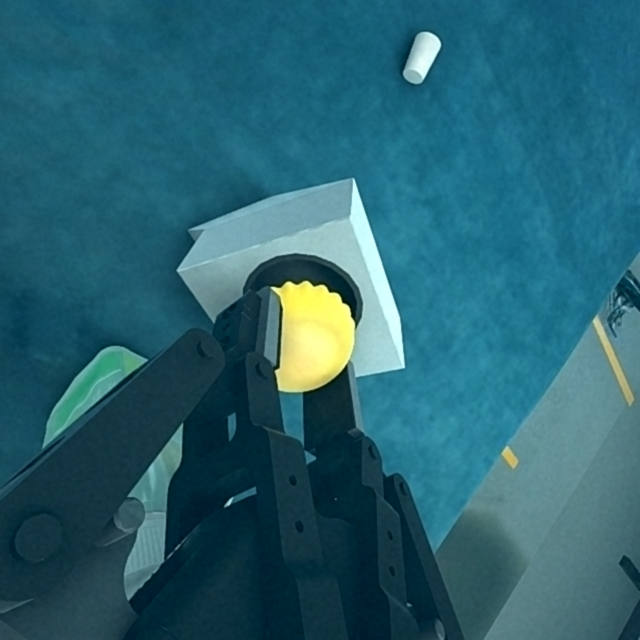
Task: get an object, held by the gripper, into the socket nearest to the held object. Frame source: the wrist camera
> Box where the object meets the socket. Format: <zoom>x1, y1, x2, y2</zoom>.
<zoom>180, 150, 420, 390</zoom>
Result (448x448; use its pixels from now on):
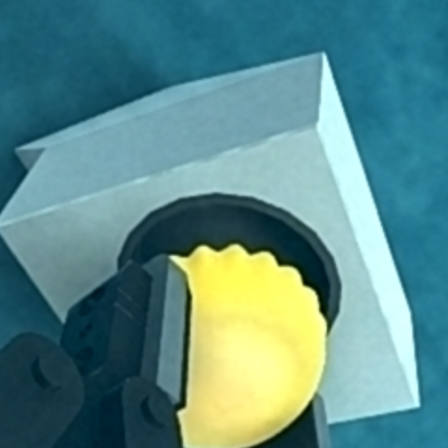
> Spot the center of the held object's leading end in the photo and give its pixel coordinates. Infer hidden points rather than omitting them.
[214, 334]
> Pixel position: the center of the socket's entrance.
[228, 292]
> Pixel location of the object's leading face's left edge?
[110, 326]
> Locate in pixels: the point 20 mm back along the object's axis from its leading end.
[228, 389]
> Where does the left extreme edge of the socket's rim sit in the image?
[126, 270]
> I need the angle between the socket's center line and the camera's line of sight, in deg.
39°
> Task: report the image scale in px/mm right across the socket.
4.3
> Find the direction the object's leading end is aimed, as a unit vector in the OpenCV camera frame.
[-0.19, -0.53, 0.83]
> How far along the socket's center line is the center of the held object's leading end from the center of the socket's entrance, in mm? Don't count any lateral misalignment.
15.0 mm
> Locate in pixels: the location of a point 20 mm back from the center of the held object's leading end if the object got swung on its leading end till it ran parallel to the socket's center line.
[200, 400]
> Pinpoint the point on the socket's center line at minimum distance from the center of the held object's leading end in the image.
[219, 334]
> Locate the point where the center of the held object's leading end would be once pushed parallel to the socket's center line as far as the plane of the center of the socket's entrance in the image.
[223, 291]
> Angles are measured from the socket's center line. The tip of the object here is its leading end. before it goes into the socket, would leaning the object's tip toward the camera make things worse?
no
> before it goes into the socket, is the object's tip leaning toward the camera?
no
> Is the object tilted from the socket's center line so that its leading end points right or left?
Left
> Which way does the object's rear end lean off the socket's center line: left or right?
Right
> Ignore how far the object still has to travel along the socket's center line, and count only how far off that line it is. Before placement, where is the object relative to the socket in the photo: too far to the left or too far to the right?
It's too far to the left.
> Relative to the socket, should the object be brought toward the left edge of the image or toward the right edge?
It should be brought toward the right edge.
